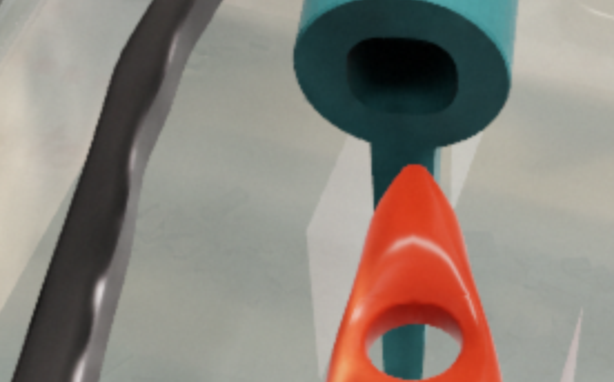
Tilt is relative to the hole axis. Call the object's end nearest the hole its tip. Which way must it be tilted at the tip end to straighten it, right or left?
right

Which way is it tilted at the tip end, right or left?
left

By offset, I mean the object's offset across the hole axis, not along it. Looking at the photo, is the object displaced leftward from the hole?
No

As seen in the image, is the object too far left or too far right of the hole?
Too far right

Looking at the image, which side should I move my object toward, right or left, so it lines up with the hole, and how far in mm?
Left, 3.1 mm

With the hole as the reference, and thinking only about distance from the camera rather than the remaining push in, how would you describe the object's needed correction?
Closer to the camera
